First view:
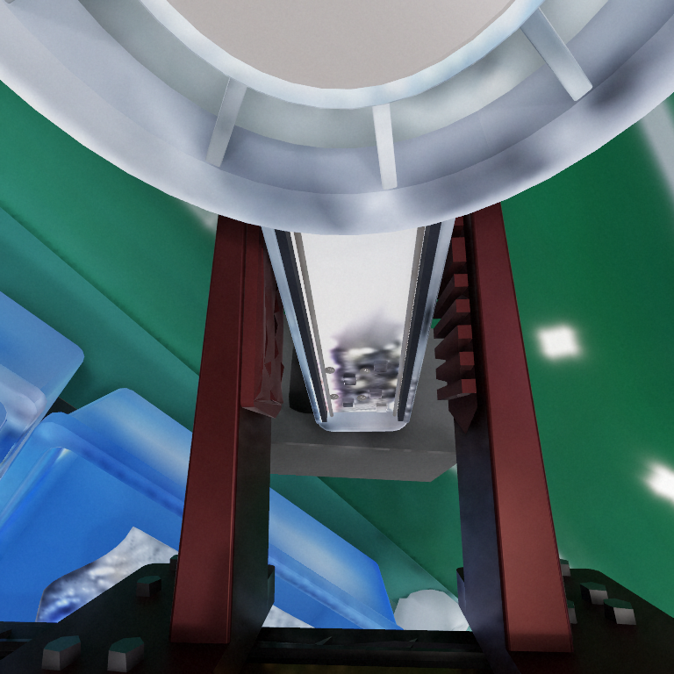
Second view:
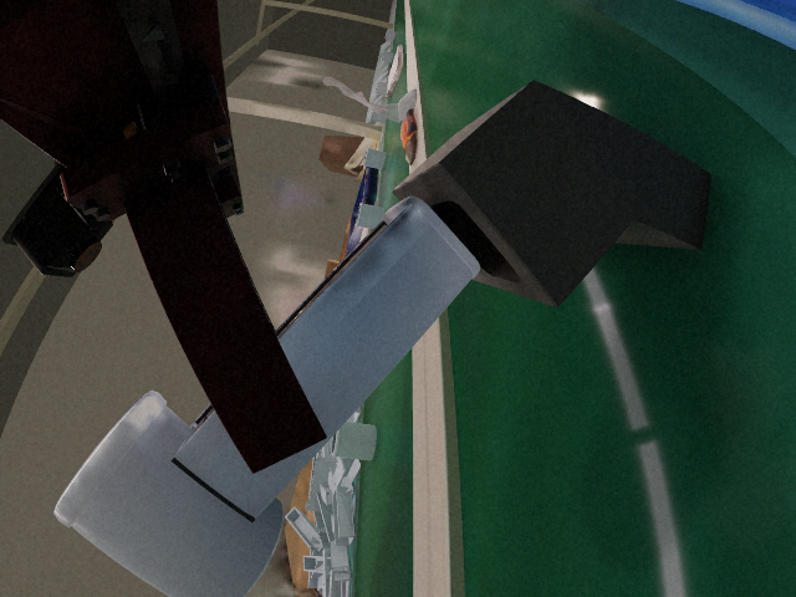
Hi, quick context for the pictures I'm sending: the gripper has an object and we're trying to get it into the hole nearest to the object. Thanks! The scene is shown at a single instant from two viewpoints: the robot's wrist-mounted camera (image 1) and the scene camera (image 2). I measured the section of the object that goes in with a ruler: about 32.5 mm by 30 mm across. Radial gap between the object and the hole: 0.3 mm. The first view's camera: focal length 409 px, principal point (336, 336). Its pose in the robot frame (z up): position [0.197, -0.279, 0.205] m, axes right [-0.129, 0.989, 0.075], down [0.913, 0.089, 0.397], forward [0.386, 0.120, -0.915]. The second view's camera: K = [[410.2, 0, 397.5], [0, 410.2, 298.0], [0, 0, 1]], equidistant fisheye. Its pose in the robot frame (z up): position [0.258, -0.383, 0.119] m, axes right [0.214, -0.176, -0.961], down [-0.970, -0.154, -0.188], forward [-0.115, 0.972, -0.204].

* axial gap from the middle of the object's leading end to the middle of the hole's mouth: 7.2 mm
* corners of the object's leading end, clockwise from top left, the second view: (385, 210), (416, 190), (487, 270), (445, 274)
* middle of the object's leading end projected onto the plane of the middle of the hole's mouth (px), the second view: (448, 223)
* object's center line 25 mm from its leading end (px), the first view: (360, 347)
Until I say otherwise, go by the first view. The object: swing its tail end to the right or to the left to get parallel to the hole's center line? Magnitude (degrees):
right, 12°
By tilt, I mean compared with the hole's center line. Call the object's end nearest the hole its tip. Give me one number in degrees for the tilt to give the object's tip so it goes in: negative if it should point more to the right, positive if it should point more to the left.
+12°
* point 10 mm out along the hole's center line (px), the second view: (451, 263)
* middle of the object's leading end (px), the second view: (432, 237)
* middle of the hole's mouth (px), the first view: (333, 372)
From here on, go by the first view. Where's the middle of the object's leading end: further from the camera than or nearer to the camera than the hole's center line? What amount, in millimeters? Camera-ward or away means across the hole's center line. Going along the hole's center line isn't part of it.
nearer, 5.2 mm
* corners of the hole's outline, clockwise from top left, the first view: (294, 330), (373, 337), (376, 418), (287, 412)
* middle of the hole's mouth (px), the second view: (473, 242)
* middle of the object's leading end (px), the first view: (361, 386)
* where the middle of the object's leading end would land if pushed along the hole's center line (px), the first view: (357, 395)
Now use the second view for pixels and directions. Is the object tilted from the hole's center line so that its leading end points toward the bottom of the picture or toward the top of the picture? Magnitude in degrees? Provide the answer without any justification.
up, 3°
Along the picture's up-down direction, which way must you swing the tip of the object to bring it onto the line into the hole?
Downward
